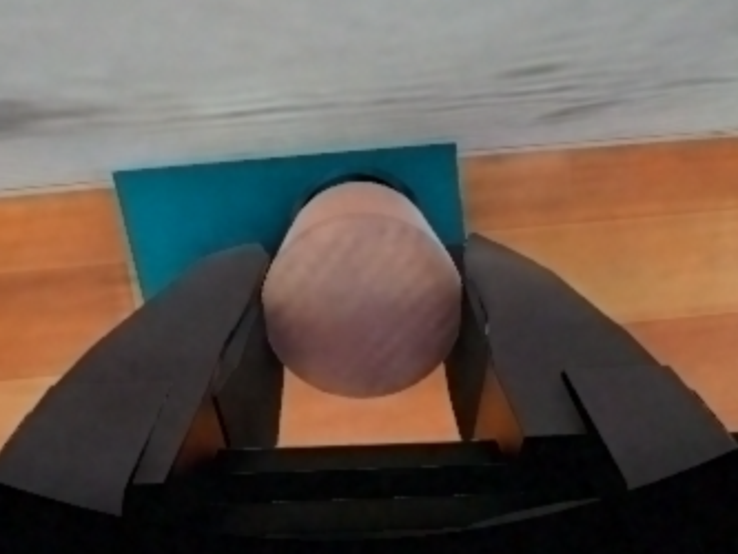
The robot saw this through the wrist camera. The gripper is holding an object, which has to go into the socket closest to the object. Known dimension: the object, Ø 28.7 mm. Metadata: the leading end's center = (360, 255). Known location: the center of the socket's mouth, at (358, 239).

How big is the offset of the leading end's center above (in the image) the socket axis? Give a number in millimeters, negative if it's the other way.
-3
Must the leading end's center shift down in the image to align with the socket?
no
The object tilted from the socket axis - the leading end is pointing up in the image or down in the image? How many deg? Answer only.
up, 12 deg
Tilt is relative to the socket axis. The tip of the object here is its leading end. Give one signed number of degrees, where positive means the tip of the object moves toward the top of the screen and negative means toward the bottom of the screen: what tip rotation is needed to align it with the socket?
-12
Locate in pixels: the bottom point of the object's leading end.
(360, 321)
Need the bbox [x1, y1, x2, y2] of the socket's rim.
[287, 165, 428, 308]
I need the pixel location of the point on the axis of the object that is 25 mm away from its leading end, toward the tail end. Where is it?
(362, 304)
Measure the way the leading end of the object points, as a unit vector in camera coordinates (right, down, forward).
[-0.03, -0.39, 0.92]
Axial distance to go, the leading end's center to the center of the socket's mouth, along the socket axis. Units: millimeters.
Can't tell exactly when looking along the axis: roughly 0 to 10 mm. A look from the side would help.
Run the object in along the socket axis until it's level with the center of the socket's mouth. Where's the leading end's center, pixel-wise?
(359, 253)
